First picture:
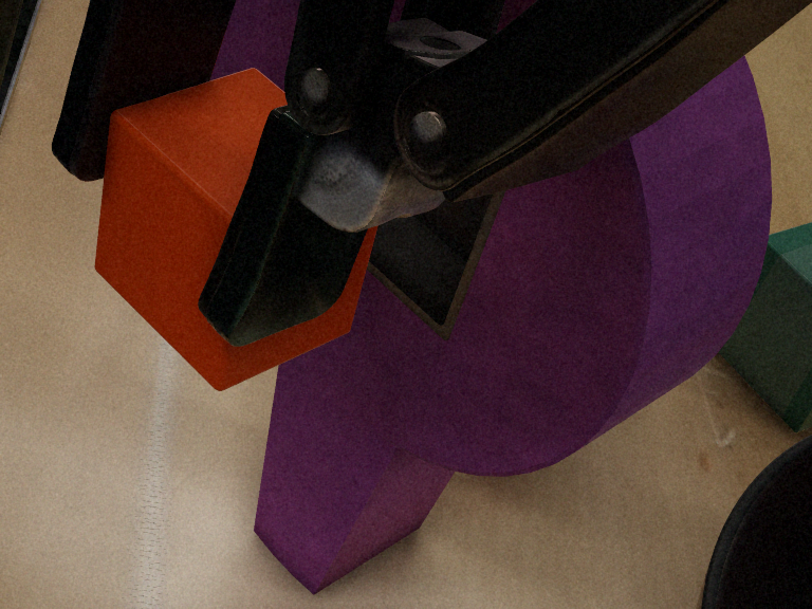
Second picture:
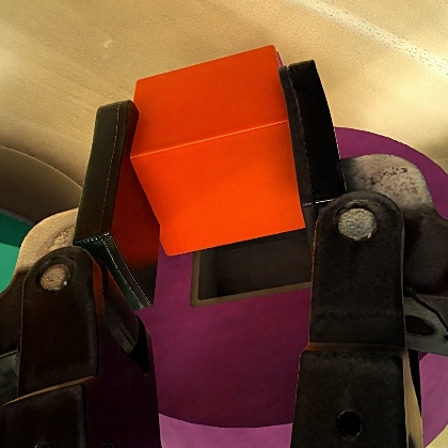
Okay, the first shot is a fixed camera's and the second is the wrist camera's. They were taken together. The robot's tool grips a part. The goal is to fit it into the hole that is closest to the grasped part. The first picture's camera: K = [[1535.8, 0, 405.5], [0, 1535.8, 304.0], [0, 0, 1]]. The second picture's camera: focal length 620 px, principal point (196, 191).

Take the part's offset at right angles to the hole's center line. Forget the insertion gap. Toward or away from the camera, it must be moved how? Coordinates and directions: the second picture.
Away from the camera
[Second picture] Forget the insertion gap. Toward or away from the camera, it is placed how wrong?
Too much toward the camera
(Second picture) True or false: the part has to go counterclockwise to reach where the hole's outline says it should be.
False.
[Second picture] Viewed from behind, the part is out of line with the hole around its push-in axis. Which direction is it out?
Counterclockwise
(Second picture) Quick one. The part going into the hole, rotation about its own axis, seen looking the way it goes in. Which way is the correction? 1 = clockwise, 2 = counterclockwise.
1
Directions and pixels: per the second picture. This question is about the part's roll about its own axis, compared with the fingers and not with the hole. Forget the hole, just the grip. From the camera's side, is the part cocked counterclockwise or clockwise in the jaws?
counterclockwise
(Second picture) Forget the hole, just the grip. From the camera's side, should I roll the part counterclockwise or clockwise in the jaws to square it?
clockwise
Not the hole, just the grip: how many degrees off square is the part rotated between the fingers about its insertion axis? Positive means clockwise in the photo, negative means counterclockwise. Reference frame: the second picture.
-3°
